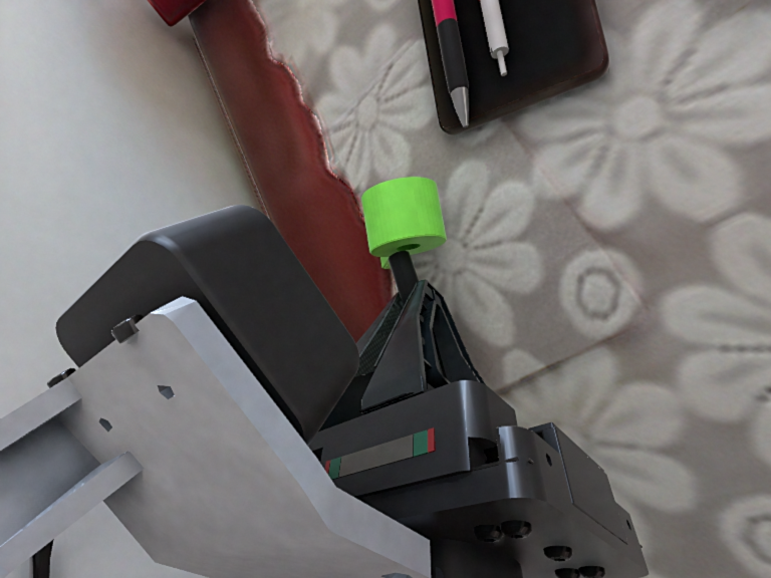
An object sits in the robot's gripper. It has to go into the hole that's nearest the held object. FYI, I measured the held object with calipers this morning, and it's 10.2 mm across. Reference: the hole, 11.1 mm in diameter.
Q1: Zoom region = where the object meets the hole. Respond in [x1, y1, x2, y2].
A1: [320, 220, 430, 330]
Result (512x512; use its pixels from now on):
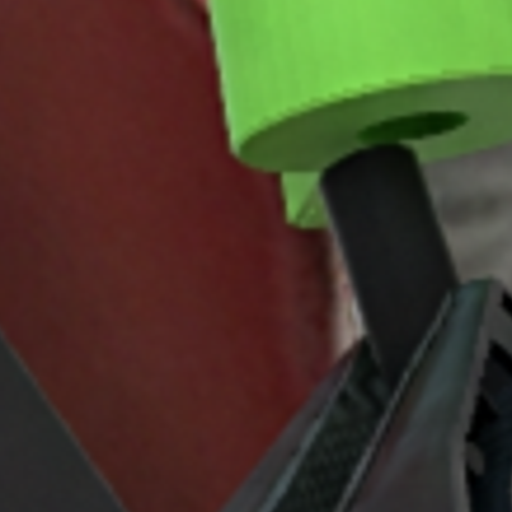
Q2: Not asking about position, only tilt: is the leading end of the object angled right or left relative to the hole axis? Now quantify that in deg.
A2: 8° left
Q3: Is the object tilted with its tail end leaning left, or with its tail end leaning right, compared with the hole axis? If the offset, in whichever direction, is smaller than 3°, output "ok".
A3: Right
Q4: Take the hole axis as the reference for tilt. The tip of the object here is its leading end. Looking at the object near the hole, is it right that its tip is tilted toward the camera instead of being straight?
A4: No
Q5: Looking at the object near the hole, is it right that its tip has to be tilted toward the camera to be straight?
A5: Yes
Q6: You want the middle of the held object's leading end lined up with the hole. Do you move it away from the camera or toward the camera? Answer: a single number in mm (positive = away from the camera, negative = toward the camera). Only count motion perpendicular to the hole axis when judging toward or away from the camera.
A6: -3
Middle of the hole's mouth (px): [412, 127]
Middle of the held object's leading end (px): [367, 170]
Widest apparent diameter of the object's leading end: 105 px
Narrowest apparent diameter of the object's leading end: 43 px
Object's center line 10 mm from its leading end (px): [397, 260]
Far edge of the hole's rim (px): [413, 140]
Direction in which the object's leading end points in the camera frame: [-0.28, -0.89, 0.35]
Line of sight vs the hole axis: 77°
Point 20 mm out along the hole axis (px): [447, 330]
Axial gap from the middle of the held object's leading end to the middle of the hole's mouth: 3 mm
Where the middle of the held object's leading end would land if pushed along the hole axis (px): [362, 142]
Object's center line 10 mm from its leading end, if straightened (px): [384, 269]
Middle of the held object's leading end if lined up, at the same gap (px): [416, 155]
